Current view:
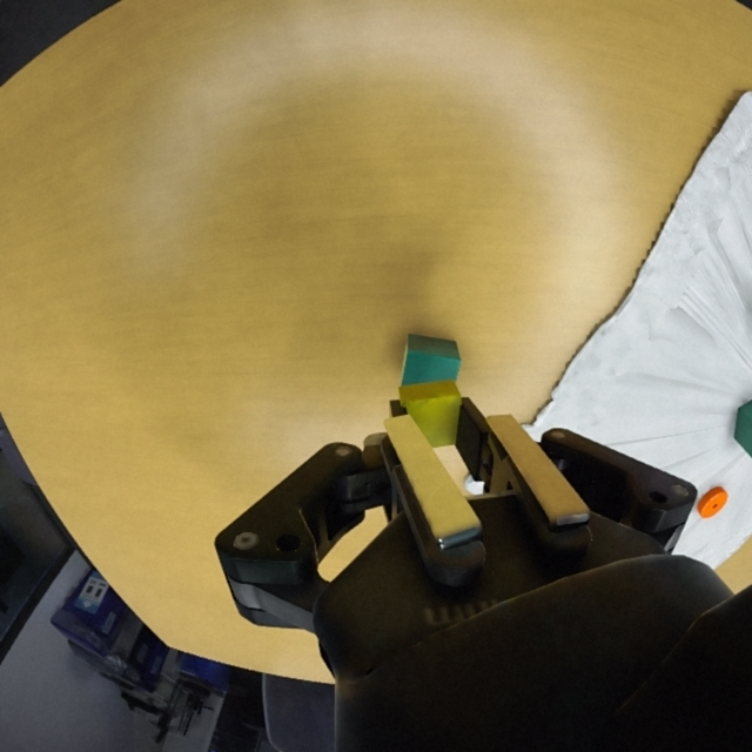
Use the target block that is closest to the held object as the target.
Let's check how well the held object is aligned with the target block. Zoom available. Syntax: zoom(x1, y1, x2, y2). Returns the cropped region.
zoom(350, 330, 480, 460)
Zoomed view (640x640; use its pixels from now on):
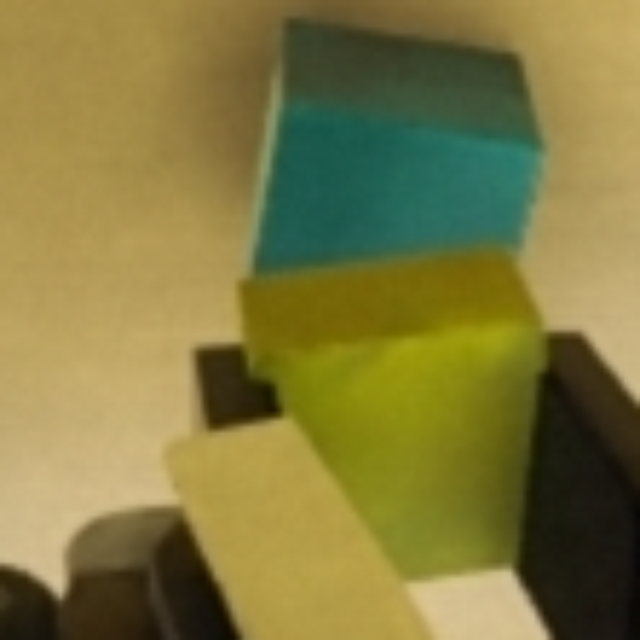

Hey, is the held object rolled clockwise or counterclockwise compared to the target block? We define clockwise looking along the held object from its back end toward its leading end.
Counterclockwise

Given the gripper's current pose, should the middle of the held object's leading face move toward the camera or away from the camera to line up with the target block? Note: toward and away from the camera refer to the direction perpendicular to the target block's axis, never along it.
Away

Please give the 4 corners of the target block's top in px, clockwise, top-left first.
x=279, y=103, x=548, y=146, x=495, y=367, x=240, y=329

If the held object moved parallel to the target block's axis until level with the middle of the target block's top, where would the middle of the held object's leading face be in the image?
x=373, y=231

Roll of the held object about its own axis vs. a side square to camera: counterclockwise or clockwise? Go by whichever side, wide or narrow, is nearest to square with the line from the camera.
Clockwise

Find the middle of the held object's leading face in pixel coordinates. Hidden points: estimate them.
x=381, y=381

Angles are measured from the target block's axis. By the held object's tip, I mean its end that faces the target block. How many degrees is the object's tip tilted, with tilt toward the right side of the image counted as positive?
-8°

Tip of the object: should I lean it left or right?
Right.

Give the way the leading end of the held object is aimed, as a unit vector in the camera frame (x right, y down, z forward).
[-0.04, -0.43, 0.90]

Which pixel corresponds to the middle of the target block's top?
x=391, y=240

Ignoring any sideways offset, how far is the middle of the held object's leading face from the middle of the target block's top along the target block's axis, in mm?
30.8 mm

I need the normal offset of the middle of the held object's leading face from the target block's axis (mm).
2.2 mm
